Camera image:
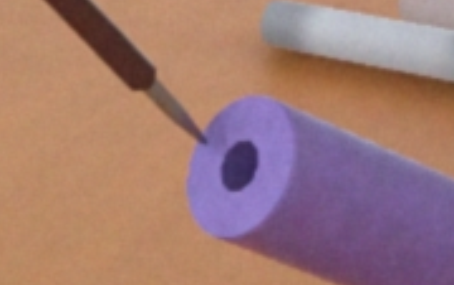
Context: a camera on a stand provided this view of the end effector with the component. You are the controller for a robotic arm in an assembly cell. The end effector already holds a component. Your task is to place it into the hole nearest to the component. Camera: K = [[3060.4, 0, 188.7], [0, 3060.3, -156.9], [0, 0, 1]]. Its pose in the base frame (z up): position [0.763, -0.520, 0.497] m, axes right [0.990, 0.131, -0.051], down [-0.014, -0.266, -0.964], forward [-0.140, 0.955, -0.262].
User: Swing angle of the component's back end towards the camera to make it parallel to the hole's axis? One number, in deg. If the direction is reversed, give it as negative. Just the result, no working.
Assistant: 10

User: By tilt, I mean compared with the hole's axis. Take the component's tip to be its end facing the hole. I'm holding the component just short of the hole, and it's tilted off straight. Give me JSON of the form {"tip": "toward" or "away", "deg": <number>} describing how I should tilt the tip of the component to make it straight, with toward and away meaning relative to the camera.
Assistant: {"tip": "away", "deg": 10}
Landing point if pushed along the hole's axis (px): x=231, y=155
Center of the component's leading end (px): x=207, y=145
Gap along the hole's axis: 4.0 mm

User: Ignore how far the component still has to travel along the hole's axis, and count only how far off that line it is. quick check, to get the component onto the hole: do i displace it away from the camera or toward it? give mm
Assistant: toward the camera, 2.0 mm

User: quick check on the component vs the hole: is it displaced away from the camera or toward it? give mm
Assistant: away from the camera, 2.0 mm
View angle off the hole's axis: 48 deg

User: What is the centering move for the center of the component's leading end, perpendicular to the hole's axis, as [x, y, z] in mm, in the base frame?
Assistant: [1.1, -1.7, -0.6]
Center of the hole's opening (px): x=239, y=165

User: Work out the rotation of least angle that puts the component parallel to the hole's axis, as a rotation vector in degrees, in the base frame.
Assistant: [18, -11, 8]
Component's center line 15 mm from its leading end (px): x=126, y=60

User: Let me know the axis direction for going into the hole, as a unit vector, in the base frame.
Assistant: [0.60, 0.59, -0.54]

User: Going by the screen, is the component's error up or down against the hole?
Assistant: The error is up on the screen.

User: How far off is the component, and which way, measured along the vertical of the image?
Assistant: 0.8 mm toward the top
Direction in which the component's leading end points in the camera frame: [0.61, 0.67, 0.42]

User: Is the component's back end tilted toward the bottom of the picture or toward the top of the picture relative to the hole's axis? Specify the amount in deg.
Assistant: 20 deg up

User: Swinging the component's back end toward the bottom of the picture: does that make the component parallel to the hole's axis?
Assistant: Yes
